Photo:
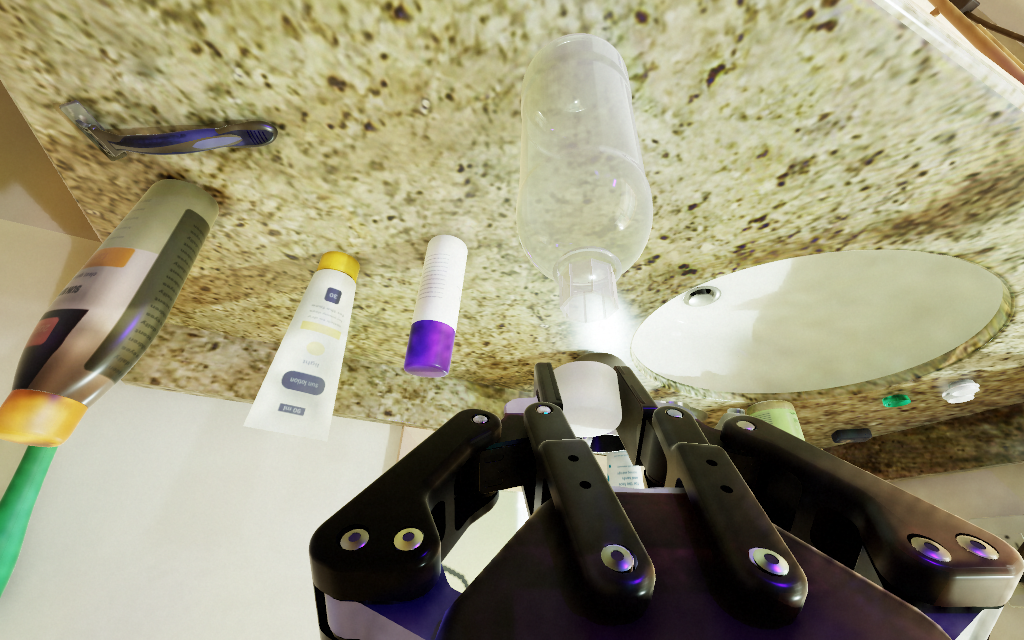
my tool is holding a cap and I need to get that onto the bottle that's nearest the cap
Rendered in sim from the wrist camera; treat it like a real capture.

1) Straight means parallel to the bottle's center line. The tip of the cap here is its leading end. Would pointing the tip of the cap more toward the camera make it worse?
No
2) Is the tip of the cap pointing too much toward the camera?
No
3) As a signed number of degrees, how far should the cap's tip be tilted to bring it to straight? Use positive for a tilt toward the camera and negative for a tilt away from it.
+7°
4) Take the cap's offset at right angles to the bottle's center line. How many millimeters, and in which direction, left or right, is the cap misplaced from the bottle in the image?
4.7 mm, left
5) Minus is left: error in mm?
-4.7 mm
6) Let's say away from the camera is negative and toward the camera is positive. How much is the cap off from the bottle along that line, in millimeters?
-19.4 mm
